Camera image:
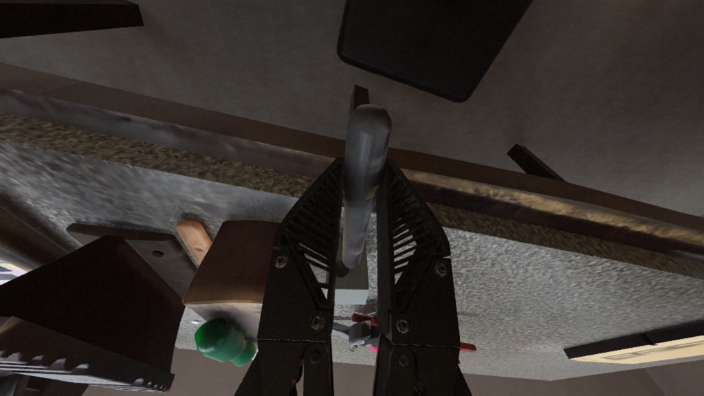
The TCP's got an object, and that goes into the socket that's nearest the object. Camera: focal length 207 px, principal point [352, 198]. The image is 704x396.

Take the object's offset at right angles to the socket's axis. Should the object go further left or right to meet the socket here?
left

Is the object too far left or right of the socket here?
right

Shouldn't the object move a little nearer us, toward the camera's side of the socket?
No

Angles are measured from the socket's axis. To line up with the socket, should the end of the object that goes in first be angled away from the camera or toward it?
toward

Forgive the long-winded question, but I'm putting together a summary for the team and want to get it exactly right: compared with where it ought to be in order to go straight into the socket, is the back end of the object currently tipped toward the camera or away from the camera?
Toward
